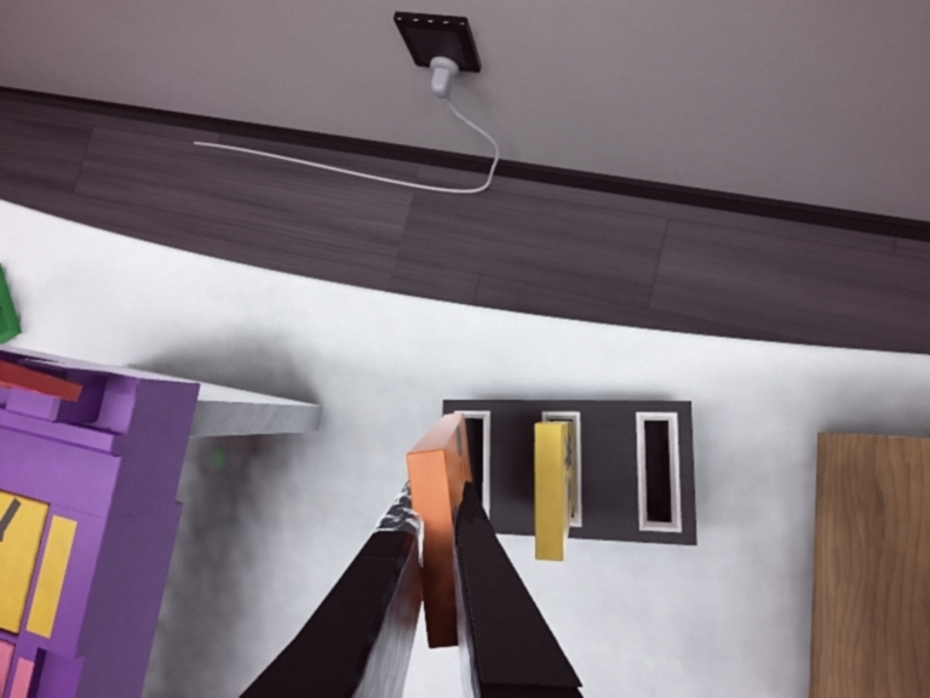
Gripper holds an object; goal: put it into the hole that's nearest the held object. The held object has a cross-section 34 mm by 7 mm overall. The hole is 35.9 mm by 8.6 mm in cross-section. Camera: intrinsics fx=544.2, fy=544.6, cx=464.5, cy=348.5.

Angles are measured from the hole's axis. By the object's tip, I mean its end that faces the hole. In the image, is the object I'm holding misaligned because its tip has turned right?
No
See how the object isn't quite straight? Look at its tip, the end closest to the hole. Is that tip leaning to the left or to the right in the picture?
Left
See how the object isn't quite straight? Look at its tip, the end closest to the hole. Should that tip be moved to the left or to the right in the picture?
Right
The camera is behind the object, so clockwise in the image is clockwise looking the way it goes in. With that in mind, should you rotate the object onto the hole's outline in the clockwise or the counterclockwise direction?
Rotate it in the clockwise direction.
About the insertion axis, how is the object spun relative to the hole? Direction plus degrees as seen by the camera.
CCW 7°
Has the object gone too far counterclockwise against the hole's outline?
Yes
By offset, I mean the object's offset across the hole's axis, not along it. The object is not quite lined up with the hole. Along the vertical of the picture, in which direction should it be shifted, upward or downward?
Downward
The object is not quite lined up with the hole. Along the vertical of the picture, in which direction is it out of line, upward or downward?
Upward
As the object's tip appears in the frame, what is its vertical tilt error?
Tip tilted up
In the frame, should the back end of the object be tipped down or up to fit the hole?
up
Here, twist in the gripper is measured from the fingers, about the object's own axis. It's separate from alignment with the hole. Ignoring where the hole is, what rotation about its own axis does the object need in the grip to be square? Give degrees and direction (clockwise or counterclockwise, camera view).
8° clockwise
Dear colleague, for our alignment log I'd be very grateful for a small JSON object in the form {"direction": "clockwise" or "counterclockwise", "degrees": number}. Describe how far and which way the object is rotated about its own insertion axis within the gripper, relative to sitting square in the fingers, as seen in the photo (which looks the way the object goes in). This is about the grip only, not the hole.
{"direction": "counterclockwise", "degrees": 8}
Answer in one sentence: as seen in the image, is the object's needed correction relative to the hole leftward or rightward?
Its needed correction is leftward.
